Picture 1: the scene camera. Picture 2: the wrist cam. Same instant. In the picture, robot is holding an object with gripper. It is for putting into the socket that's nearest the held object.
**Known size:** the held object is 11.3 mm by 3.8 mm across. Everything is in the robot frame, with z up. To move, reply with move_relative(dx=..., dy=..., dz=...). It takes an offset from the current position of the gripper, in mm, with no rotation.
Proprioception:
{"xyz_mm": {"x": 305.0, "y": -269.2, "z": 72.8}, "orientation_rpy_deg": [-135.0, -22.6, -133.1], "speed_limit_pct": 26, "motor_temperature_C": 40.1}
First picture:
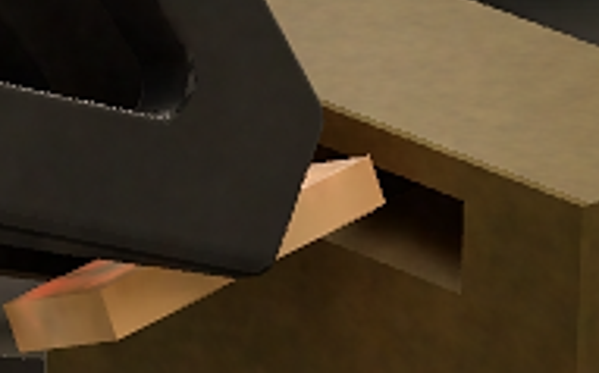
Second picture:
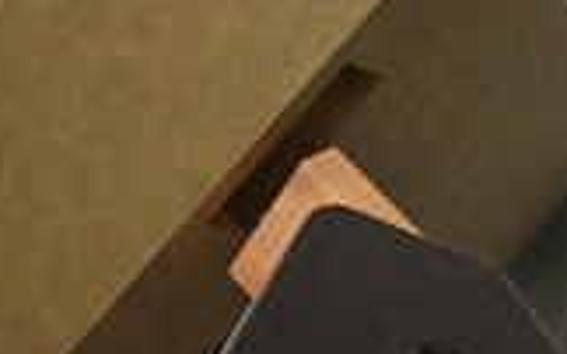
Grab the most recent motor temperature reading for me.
40.1 C
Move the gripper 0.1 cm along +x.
move_relative(dx=1.0, dy=0.0, dz=0.0)
